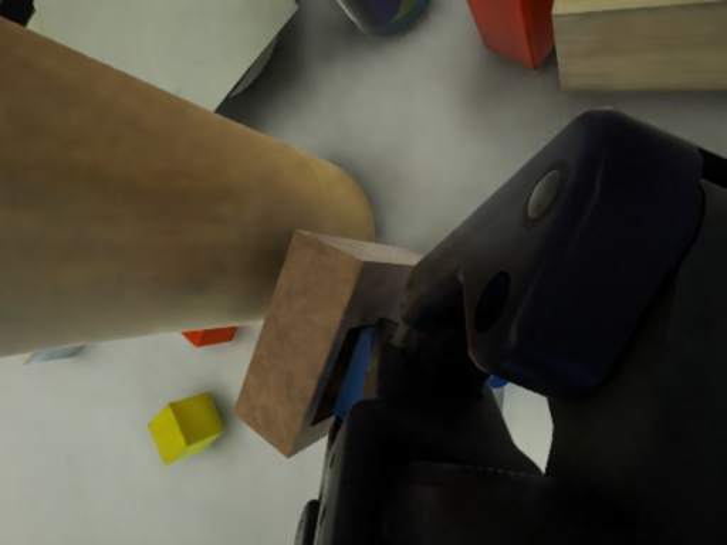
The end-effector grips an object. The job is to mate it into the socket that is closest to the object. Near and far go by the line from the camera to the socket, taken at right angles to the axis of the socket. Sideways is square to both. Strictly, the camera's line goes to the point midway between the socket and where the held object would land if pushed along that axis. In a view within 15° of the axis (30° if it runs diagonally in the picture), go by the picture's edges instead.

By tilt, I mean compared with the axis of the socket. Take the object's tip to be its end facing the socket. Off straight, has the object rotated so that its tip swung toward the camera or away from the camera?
Away from the camera
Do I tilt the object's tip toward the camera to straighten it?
Yes.
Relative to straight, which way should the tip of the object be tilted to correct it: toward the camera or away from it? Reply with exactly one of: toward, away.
toward
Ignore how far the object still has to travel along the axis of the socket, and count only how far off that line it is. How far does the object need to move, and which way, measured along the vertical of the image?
5 mm toward the bottom
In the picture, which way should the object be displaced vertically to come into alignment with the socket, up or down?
Down
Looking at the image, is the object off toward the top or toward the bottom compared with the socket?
It's off toward the top of the image.
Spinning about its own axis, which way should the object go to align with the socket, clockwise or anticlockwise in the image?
It should go clockwise.
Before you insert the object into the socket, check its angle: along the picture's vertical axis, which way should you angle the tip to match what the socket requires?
Down
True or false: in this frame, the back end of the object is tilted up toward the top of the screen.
False
